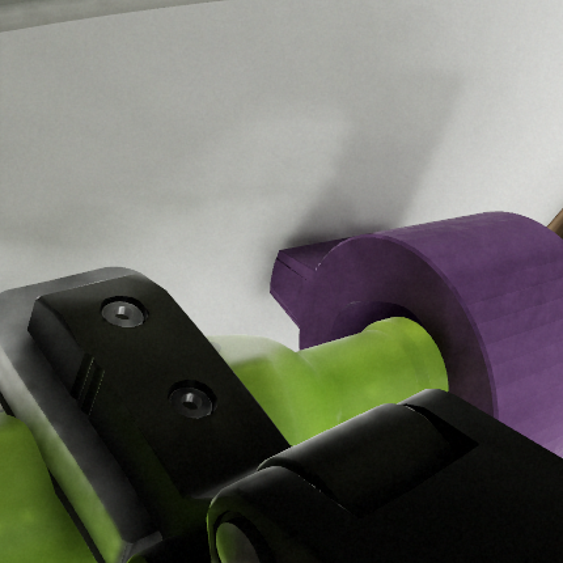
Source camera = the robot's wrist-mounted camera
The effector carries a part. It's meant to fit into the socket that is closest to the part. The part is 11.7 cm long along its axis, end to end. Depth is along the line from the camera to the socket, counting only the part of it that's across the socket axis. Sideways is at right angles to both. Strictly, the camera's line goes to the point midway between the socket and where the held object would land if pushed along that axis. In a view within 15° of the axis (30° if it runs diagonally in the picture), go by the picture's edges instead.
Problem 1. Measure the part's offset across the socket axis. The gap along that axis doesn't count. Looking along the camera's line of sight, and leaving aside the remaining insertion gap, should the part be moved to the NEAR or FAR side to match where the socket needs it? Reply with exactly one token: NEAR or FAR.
FAR
